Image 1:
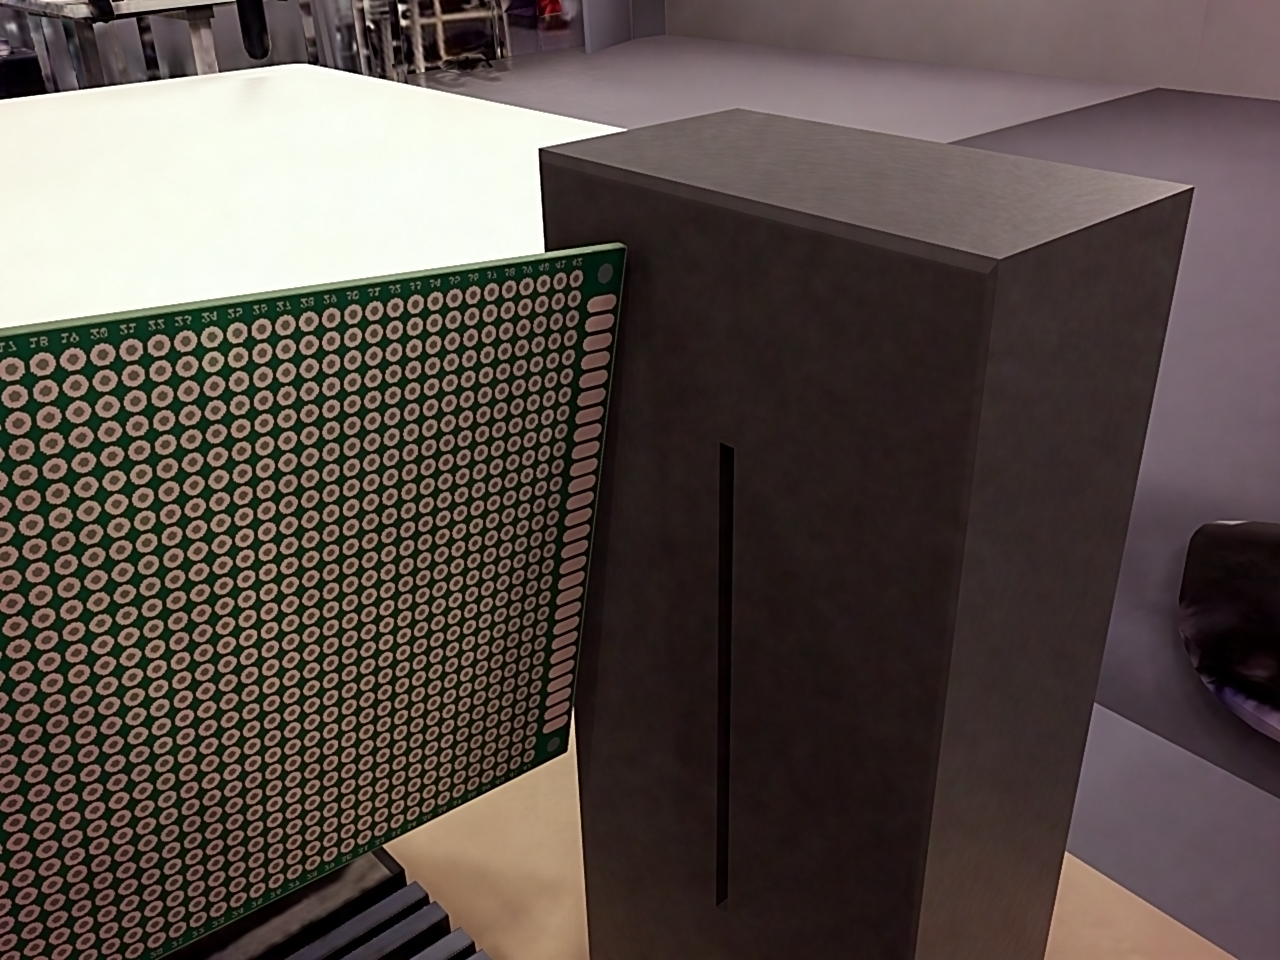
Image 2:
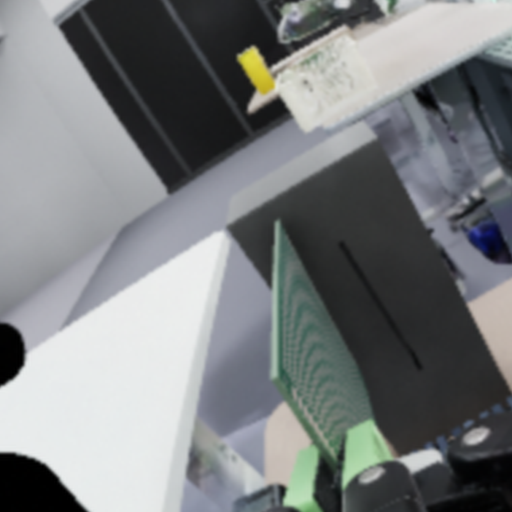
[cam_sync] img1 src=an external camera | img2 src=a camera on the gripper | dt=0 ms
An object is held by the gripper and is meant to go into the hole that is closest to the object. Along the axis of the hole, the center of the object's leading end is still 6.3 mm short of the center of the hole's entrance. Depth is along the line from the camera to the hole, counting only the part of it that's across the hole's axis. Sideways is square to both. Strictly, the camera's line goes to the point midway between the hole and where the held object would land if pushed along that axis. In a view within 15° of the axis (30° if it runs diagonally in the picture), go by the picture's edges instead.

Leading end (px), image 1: (591, 524)
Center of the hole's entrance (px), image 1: (723, 705)
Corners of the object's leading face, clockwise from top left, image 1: (619, 242), (627, 246), (568, 751), (561, 746)
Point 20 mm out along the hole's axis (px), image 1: (615, 772)
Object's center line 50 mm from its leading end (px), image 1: (255, 640)
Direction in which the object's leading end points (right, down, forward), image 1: [0.72, -0.23, 0.65]
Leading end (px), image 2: (320, 302)
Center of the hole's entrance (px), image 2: (384, 311)
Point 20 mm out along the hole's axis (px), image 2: (393, 335)
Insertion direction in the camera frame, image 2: [-0.17, -0.38, 0.91]
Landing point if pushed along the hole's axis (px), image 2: (319, 295)
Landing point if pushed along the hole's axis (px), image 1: (625, 509)
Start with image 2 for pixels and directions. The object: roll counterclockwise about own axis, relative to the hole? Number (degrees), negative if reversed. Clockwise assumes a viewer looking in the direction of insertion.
-5
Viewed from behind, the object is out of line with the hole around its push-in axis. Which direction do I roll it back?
Counterclockwise
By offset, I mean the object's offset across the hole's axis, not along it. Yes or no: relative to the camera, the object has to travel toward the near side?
No
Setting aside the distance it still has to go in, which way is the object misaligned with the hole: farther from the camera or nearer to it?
Nearer
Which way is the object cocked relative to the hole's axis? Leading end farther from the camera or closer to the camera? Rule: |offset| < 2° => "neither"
Farther
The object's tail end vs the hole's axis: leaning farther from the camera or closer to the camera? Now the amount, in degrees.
Closer, 7°
